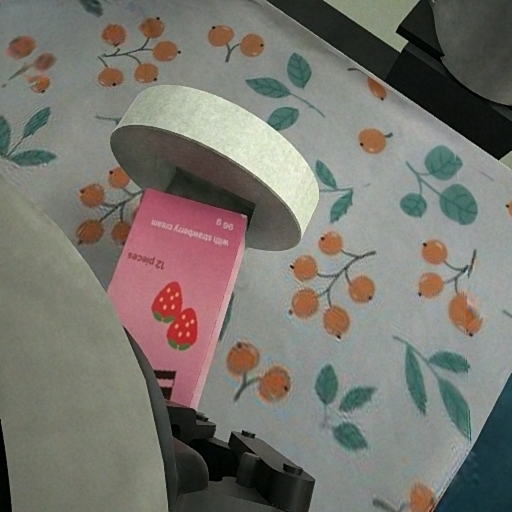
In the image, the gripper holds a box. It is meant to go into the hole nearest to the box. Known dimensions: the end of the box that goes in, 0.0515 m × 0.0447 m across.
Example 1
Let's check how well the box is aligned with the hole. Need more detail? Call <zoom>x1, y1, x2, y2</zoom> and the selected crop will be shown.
<zoom>40, 120, 330, 410</zoom>
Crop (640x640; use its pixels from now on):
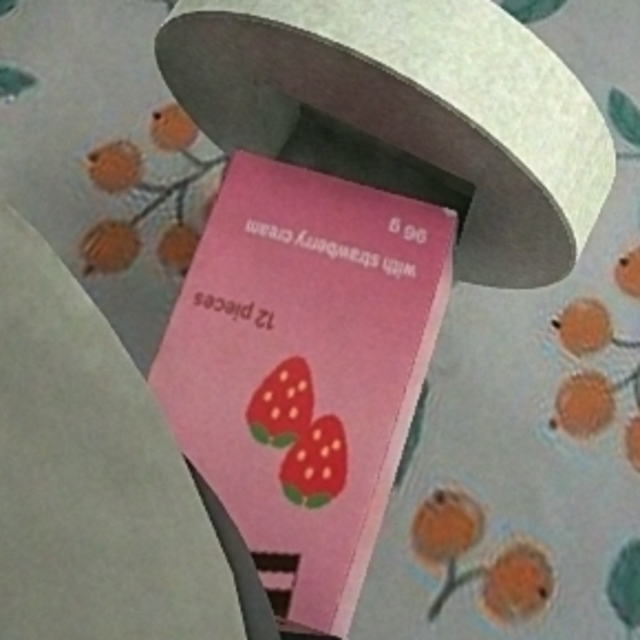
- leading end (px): x=354, y=214
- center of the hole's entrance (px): x=363, y=173
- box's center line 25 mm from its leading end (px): x=321, y=311
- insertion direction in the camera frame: [0.42, -0.86, 0.29]
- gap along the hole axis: 9.3 mm
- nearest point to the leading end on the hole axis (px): x=346, y=206
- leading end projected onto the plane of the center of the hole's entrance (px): x=372, y=182
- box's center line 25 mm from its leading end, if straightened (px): x=305, y=305

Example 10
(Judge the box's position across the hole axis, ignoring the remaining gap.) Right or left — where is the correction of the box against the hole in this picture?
Left

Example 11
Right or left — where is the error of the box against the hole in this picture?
Right

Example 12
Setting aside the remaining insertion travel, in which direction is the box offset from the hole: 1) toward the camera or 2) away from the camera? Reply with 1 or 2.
2

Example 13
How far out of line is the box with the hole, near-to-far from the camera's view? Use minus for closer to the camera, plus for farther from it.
+2.5 mm

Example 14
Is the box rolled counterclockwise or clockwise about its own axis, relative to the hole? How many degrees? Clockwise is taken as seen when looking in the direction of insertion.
5° counterclockwise

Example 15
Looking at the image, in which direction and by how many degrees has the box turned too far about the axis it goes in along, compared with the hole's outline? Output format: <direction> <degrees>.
counterclockwise 5

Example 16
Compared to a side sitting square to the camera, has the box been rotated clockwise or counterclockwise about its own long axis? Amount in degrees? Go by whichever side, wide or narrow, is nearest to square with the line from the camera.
12° counterclockwise

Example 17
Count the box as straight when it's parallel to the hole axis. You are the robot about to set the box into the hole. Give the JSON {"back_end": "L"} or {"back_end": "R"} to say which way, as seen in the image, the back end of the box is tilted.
{"back_end": "R"}

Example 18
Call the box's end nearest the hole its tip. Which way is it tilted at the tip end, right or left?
left
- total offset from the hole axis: 3.8 mm
